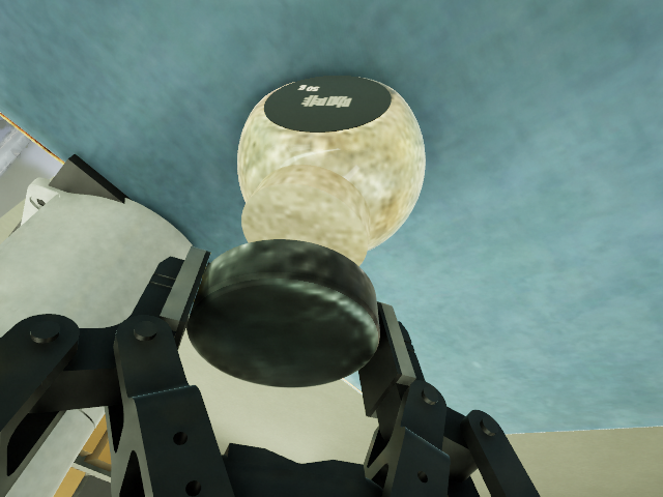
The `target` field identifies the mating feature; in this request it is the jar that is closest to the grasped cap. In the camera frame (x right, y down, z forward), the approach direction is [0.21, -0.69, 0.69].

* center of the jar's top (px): (303, 237)
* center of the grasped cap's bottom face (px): (288, 304)
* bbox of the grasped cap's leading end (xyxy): [198, 239, 376, 352]
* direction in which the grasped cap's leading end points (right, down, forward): [0.00, -0.68, 0.73]
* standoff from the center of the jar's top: 31.2 mm
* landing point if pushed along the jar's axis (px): (309, 246)
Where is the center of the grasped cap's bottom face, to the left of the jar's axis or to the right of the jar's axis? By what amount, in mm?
3.7 mm right
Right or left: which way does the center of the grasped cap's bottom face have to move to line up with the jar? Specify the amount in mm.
3.7 mm left
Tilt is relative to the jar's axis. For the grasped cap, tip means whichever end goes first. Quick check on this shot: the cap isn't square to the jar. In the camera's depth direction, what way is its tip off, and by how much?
Away from the camera, 6°
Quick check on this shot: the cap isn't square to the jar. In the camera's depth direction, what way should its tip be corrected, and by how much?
Toward the camera, 6°
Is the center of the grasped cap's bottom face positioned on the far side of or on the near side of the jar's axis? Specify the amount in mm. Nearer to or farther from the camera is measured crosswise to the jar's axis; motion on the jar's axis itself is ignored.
3.4 mm to the far side
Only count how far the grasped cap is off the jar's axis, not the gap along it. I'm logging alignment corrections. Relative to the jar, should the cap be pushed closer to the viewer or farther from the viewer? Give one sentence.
It should be pushed closer to the viewer.
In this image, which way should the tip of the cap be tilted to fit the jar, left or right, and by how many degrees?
Right, 11 degrees
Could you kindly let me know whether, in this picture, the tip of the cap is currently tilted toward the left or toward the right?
The tip is tilted toward the left.
